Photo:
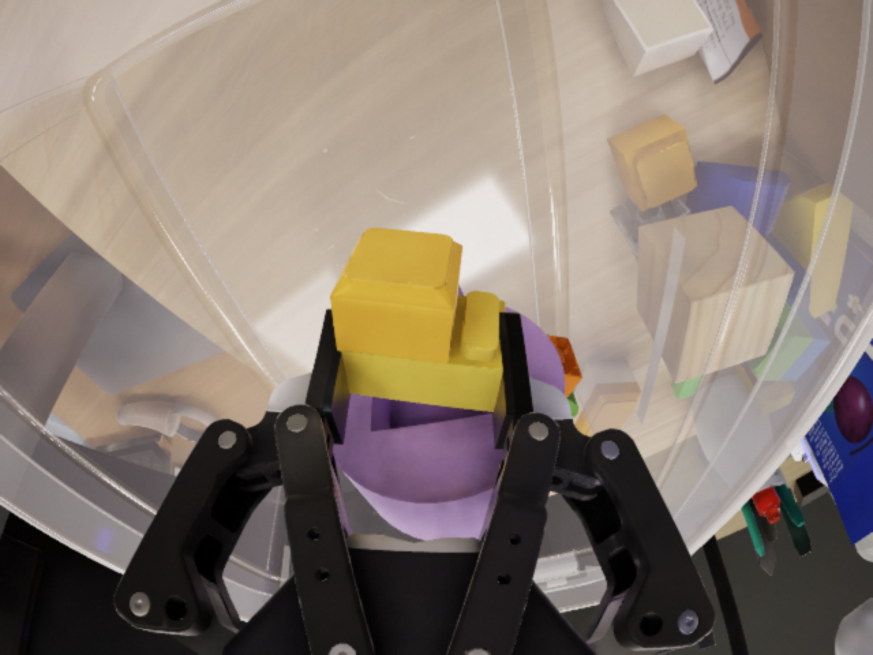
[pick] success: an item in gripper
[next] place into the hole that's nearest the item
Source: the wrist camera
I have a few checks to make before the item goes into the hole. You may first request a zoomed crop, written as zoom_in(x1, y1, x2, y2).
zoom_in(300, 210, 590, 500)
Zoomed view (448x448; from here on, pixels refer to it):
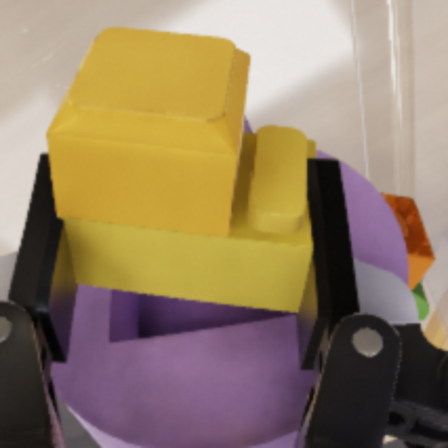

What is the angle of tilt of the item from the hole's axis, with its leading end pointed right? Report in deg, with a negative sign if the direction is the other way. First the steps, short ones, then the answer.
Leading end at (192, 242)
30 mm back along its center line: (198, 131)
If it were straight, that would be at (157, 139)
The difference has a component of 41.5 px right
At about 5.39 px/mm, that's 41.5 / 5.39 = 7.7 mm
Its back end leans asin(7.7 / 30) = 15° that way, so its leading end points left
Answer: -15

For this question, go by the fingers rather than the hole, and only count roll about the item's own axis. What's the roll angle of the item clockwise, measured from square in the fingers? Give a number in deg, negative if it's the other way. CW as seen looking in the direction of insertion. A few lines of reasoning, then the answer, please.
Across its leading end, its midline runs from (84, 228) to (302, 255)
Square in the fingers, that would run from (82, 236) to (301, 246)
So it's rolled about 6° clockwise
Answer: 6

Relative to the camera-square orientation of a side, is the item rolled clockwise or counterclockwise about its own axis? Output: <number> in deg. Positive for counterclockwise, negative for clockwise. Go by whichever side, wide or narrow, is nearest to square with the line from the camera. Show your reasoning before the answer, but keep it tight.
Across its leading end, its midline runs from (84, 228) to (302, 255)
Square to the camera, that would run from (82, 235) to (302, 247)
So it's rolled about 5° clockwise
Answer: -5

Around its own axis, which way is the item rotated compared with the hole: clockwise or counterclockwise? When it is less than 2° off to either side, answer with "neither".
Clockwise

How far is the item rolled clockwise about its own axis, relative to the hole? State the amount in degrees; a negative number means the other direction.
10

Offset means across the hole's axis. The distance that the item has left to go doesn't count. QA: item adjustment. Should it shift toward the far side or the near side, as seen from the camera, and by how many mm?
Far side, 6.5 mm

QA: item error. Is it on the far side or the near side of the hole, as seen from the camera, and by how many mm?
Near side, 6.5 mm

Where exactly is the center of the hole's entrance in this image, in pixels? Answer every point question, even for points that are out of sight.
(210, 268)

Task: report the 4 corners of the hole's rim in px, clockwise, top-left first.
(114, 231), (303, 198), (325, 309), (108, 343)

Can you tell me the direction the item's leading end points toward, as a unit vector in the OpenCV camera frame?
[-0.06, 0.75, 0.66]

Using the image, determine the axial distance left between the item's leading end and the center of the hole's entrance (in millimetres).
18.5

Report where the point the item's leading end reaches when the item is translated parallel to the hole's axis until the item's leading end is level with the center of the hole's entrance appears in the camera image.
(209, 291)

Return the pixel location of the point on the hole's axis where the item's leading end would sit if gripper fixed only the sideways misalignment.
(194, 218)
